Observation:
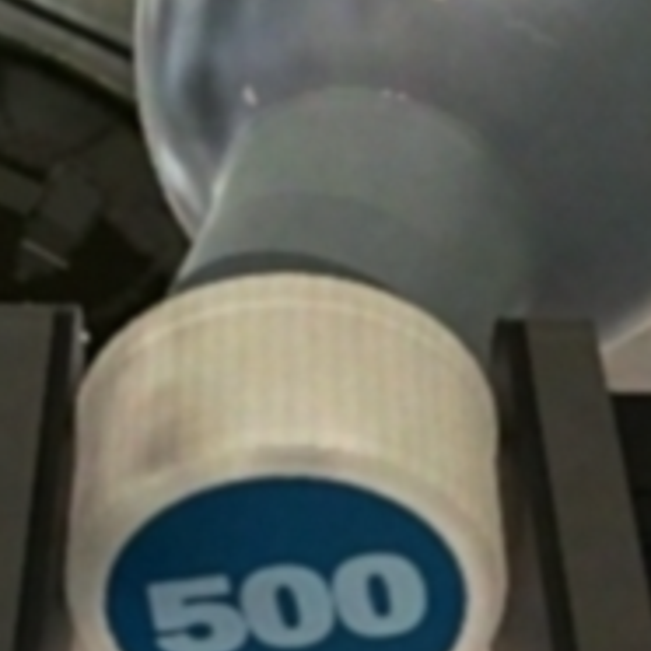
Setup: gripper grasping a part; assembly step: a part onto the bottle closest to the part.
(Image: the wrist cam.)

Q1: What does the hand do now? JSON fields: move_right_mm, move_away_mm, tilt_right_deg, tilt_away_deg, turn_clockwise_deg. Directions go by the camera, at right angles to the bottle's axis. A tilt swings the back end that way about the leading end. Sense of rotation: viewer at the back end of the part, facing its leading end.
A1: {"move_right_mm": -0.2, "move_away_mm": 0.1, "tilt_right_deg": -17, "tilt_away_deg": 7, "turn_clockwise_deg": 0}

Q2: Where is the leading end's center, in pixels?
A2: (285, 437)

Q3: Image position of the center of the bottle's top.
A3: (307, 382)

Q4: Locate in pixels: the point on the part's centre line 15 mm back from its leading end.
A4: (285, 585)

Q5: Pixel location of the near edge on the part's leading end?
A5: (351, 279)

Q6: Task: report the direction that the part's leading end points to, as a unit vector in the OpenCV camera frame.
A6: [-0.01, -0.65, 0.76]

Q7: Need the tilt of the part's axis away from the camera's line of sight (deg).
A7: 42.6°

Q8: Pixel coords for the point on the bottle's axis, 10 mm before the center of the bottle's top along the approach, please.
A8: (265, 470)

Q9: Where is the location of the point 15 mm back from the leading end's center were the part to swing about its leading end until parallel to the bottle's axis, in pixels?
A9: (217, 579)

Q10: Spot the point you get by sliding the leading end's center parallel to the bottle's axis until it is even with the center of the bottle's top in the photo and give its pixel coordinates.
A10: (310, 383)
